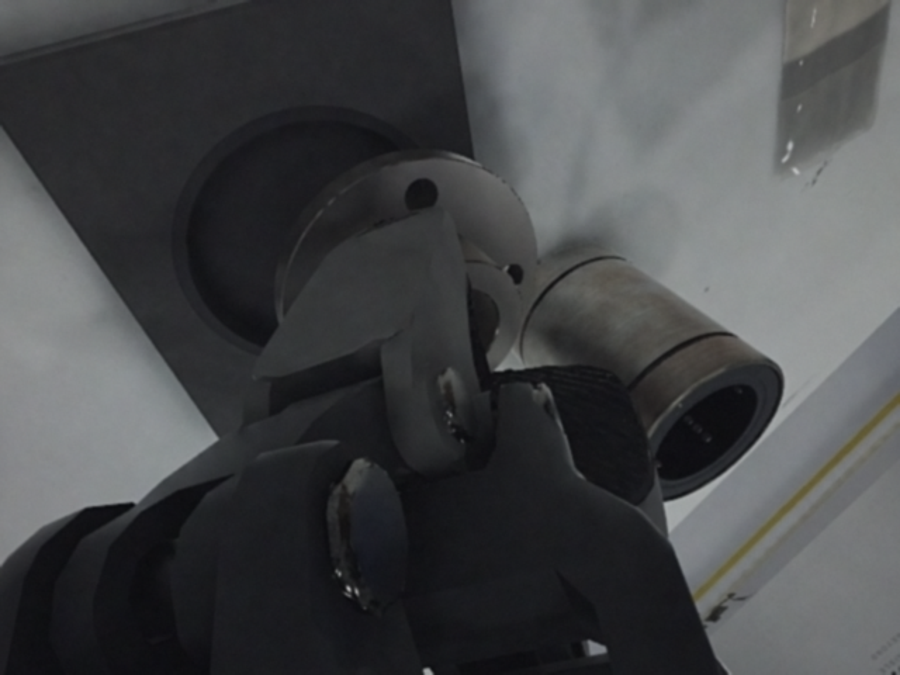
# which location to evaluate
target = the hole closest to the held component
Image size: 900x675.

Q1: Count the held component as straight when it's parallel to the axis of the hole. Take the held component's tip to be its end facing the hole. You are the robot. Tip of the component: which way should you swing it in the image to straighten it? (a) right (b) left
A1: a
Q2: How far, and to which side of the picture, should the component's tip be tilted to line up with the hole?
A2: 3° to the right
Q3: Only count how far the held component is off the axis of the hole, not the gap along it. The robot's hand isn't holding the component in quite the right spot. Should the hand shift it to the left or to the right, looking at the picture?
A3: It should shift it to the left.
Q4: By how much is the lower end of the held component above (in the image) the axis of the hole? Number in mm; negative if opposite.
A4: 2.4
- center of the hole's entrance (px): [325, 251]
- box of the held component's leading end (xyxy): [274, 149, 523, 390]
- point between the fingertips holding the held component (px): [438, 312]
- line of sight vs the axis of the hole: 28°
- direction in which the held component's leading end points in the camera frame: [-0.43, -0.52, 0.74]
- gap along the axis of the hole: 26.8 mm
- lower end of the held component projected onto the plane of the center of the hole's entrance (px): [373, 233]
